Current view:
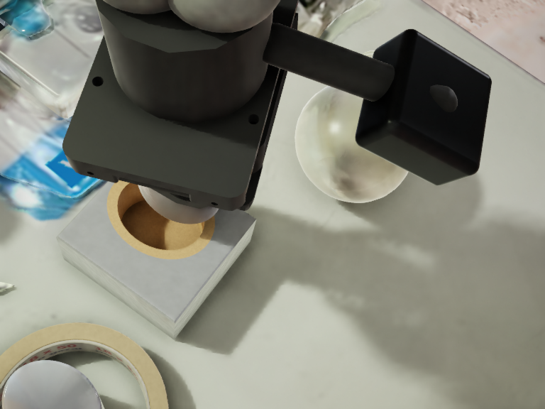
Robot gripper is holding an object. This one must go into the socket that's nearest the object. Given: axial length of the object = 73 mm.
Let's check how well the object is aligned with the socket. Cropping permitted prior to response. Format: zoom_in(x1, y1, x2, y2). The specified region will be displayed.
zoom_in(80, 80, 320, 320)
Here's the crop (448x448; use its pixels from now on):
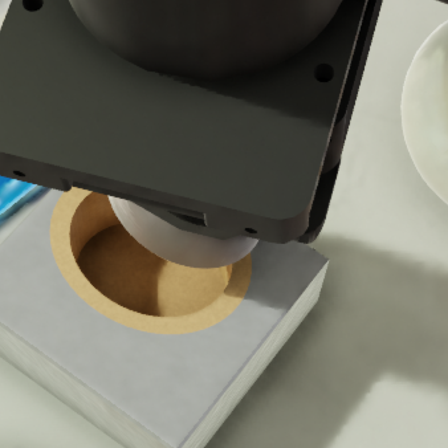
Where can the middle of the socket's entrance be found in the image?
(151, 247)
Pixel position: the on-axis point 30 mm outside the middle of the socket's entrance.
(150, 203)
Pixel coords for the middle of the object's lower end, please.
(185, 196)
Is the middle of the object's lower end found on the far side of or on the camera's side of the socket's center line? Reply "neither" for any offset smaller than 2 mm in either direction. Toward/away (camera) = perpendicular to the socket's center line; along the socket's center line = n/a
far side
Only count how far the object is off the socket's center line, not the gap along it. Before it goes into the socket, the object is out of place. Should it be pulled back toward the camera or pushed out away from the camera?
Pulled back
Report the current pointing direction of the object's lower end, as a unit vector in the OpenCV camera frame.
[-0.26, 0.27, 0.93]
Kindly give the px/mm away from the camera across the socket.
3.0
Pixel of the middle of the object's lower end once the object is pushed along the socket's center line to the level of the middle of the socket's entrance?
(184, 219)
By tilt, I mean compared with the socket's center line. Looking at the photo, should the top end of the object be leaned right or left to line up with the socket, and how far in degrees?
Left, 7°
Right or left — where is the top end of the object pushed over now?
It is pushed over to the right.
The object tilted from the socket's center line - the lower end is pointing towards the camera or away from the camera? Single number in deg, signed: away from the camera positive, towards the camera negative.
9
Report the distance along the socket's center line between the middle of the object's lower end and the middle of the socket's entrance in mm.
15 mm
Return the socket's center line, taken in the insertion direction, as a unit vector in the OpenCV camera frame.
[-0.13, 0.42, 0.90]
